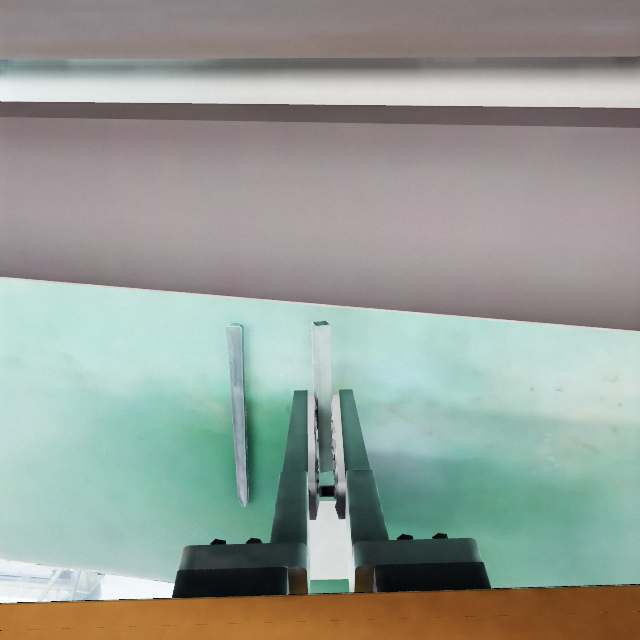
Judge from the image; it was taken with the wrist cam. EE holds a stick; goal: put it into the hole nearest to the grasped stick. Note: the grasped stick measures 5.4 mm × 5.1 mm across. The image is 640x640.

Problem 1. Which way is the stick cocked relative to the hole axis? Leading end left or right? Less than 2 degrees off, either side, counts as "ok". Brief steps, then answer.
Leading end at (324, 468)
50 mm back along its center line: (321, 329)
If it were straight, that would be at (320, 326)
The difference has a component of 0.6 px right
At about 3.14 px/mm, that's 0.6 / 3.14 = 0.2 mm
Its back end leans asin(0.2 / 50) = 0° that way
Final answer: ok

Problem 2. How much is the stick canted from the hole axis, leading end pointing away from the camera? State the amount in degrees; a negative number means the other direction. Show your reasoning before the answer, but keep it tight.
Leading end at (324, 468)
50 mm back along its center line: (321, 329)
If it were straight, that would be at (320, 326)
The difference has a component of 2.0 px closer to the camera
At about 0.82 px/mm, that's 2.0 / 0.82 = 2.4 mm
Its back end leans asin(2.4 / 50) = 3° that way, so its leading end points farther from the camera
Final answer: 3
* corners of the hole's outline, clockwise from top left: (321, 486), (337, 486), (338, 495), (321, 495)
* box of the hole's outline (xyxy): [321, 486, 338, 495]
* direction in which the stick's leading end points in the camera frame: [0.02, 0.95, 0.30]
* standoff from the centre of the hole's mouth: 8.9 mm
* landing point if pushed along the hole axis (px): (325, 491)
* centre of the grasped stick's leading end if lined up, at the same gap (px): (328, 467)
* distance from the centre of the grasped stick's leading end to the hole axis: 1.6 mm
